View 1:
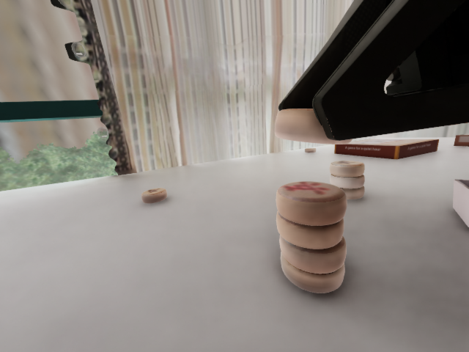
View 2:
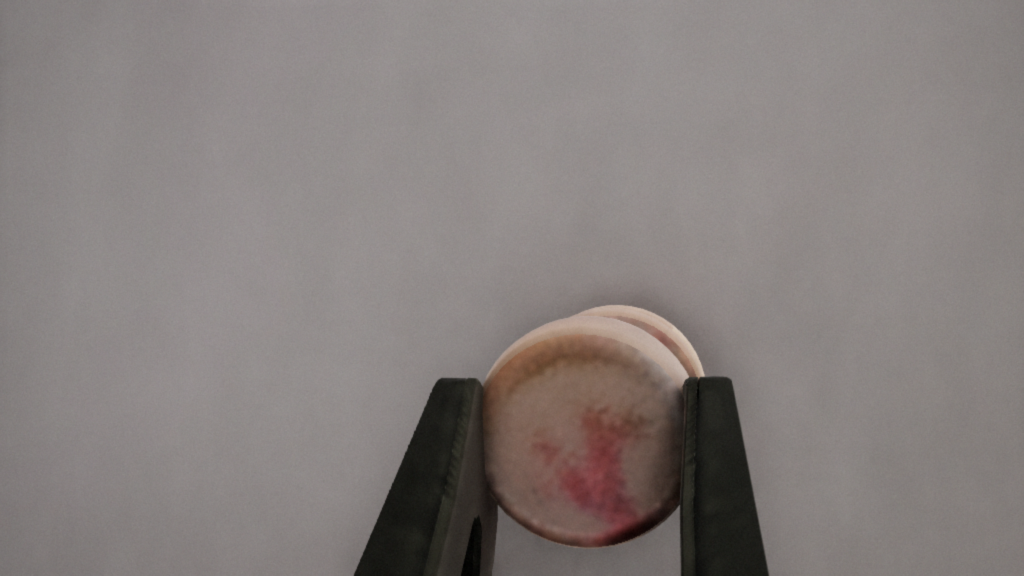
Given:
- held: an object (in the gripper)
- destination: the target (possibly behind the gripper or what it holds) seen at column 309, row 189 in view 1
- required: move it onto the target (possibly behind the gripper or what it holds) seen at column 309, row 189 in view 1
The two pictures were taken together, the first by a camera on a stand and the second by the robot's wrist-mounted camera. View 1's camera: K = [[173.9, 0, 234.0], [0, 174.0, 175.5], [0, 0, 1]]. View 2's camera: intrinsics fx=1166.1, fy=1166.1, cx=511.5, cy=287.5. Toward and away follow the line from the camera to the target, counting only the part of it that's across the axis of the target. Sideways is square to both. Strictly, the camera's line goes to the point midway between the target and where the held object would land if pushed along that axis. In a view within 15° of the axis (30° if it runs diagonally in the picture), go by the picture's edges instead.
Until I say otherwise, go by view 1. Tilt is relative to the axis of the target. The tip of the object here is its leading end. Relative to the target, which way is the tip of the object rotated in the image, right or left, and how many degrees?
Left, 9.5 degrees
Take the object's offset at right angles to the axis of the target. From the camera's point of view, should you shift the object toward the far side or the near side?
The far side
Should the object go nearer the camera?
No
